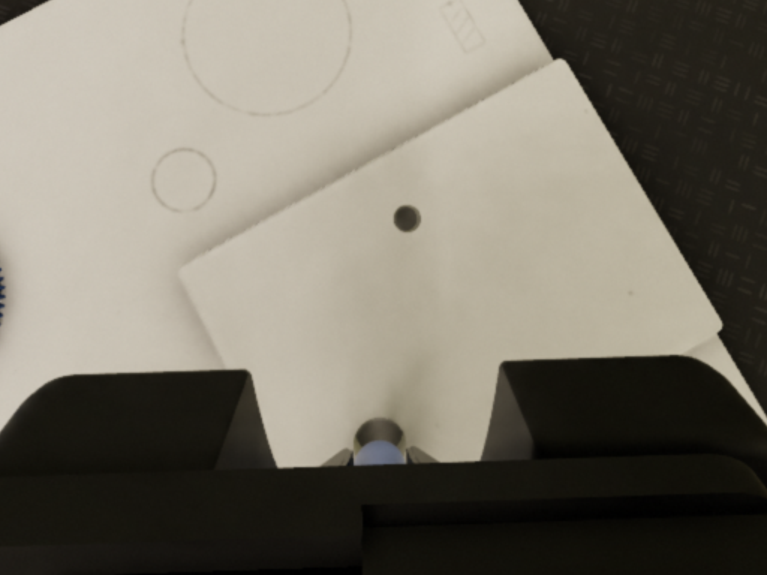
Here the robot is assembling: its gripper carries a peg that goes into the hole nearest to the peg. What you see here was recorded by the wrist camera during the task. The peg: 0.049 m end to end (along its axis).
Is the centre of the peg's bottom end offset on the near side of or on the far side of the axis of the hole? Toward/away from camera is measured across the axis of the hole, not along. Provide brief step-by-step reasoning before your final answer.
Leading end at (379, 468), hole at (379, 444)
Gap along the axis ≈ 9.0 mm
Pushed straight in, it lands at (379, 456)
Its miss has a component of 11.5 px to the far side
Scale that way ≈ 3.24 px/mm
Offset = 11.5 / 3.24 = 3.5 mm
=> Far side
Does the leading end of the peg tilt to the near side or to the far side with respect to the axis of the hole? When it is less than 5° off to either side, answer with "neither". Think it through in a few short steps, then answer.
Leading end at (379, 468)
10 mm back along its center line: (379, 475)
If it were straight, that would be at (380, 484)
The difference has a component of 9.1 px to the near side
At about 3.65 px/mm, that's 9.1 / 3.65 = 2.5 mm
Its back end leans asin(2.5 / 10) = 14° that way, so its leading end points to the far side
=> Far side
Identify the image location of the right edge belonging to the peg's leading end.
(406, 467)
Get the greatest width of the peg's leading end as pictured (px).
59
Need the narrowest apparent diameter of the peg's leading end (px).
52
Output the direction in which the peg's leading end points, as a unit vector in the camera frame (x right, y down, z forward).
[0.01, 0.34, 0.94]
